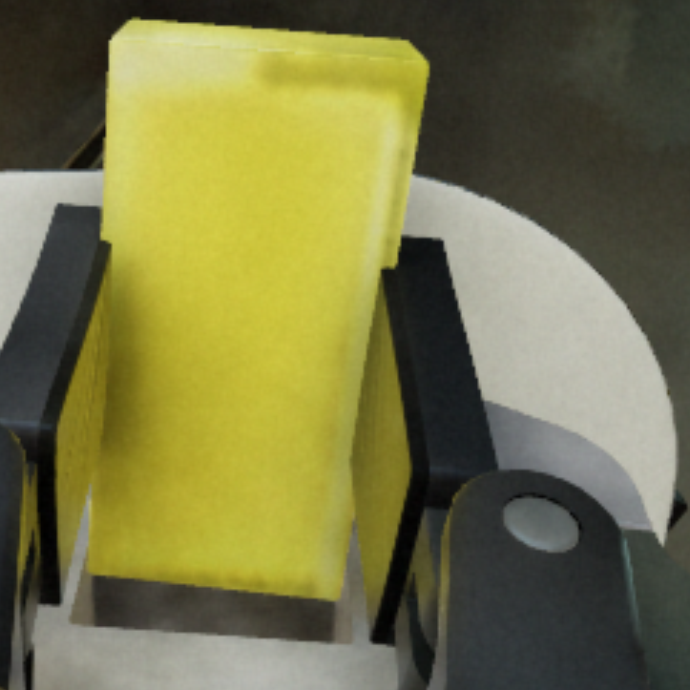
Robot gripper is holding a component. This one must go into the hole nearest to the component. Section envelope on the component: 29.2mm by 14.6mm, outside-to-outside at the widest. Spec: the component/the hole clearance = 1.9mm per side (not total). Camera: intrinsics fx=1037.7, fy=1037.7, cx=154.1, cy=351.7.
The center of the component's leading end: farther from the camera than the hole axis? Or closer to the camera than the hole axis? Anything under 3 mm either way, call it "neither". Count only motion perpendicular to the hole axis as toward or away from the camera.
neither
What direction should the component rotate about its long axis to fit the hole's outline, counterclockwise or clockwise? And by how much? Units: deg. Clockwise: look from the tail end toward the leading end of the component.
0 degrees
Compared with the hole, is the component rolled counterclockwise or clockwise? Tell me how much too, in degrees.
0 degrees
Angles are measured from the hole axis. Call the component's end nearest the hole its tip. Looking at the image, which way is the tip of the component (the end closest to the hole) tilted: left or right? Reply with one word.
left
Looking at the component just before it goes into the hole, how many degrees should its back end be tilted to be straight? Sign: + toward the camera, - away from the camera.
+2°
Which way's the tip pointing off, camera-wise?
Toward the camera.
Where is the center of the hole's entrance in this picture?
[213, 583]
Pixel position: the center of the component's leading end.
[214, 552]
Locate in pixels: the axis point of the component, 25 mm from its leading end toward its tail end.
[234, 366]
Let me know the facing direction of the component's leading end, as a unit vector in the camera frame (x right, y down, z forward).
[-0.06, 0.91, 0.42]
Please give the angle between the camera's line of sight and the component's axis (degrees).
55
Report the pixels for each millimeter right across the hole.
8.2
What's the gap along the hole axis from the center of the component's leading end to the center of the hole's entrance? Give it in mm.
4.5 mm
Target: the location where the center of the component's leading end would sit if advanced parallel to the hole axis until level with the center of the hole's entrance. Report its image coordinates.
[213, 582]
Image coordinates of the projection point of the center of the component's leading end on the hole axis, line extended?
[214, 553]
